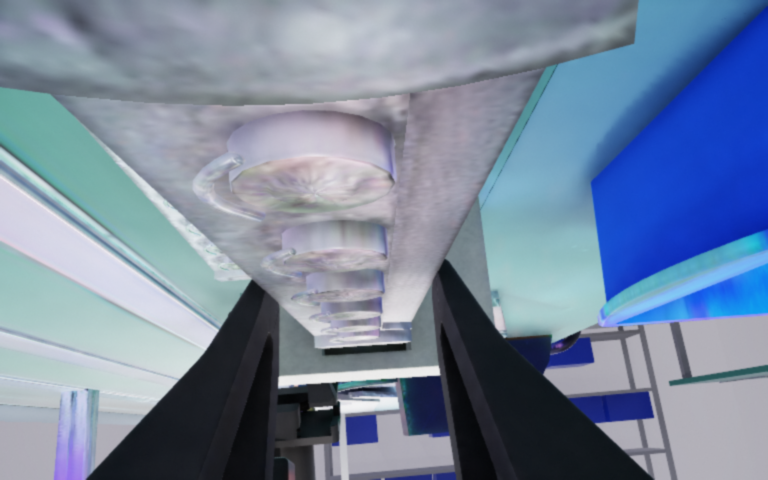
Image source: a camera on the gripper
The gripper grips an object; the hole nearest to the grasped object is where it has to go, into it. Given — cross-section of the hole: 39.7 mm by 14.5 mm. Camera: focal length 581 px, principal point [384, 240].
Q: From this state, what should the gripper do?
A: Swing the object's back end 4° up in the image, pivoting on its leading end. Move the object 1.7 mm right. Then slide it straight in.
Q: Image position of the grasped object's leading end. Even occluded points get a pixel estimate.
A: [362, 329]
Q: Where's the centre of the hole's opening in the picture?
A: [366, 336]
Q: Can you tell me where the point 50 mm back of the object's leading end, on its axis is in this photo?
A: [359, 313]
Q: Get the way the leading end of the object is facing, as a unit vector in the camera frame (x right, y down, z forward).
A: [-0.01, 0.25, 0.97]
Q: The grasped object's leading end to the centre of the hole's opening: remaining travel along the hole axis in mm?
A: Unclear when looking along the axis: probably 0 to 24 mm. A look from the side would settle it.
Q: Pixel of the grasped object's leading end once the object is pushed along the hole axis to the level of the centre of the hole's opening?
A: [362, 336]
